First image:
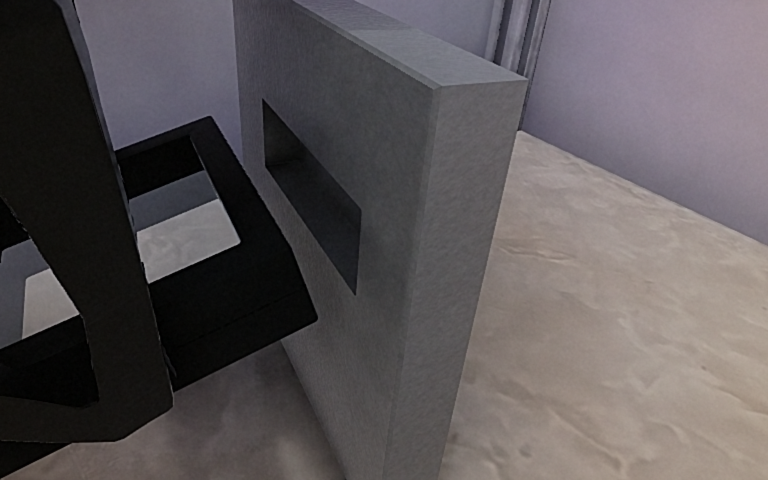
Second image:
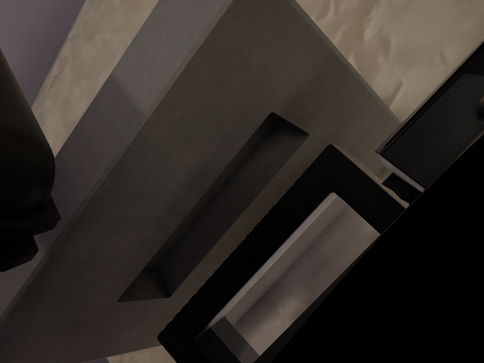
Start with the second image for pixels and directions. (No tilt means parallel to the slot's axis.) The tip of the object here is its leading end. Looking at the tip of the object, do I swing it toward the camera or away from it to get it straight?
Away

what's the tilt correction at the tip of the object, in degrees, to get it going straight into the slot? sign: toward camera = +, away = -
-15.3°

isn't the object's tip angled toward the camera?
yes

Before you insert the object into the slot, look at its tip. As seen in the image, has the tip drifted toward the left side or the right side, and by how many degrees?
The left side, 6.6 degrees

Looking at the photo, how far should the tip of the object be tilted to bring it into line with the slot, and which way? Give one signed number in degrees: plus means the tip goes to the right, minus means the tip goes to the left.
6.6°

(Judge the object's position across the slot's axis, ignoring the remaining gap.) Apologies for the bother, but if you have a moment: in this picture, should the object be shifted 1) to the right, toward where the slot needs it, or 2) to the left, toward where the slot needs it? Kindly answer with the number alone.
2

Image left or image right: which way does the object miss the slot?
Image right

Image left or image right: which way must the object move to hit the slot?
Image left
